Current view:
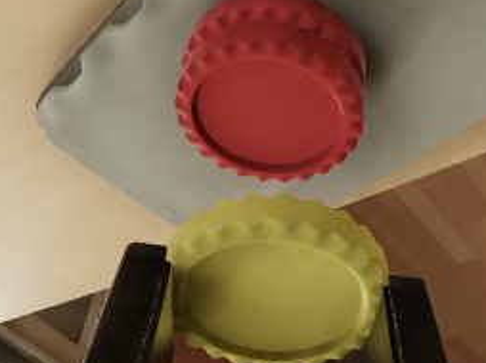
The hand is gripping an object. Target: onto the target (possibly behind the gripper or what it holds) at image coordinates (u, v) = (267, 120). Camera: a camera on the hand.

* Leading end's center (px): (274, 275)
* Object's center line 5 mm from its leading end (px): (273, 302)
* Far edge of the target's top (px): (257, 182)
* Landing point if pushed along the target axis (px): (295, 139)
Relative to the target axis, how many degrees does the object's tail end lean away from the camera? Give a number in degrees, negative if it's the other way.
-9
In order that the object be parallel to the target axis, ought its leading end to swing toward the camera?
Yes
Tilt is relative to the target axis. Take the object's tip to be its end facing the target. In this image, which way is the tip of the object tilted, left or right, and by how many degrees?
Left, 3 degrees
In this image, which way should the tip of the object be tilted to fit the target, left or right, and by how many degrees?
Right, 3 degrees
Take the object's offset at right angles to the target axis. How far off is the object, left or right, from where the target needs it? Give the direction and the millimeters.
5.2 mm right
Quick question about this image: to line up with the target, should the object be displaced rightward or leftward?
It should be displaced leftward.
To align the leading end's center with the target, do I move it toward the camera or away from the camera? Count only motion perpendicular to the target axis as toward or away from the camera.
Toward
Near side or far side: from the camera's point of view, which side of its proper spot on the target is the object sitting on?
Far side
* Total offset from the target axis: 0.62 cm
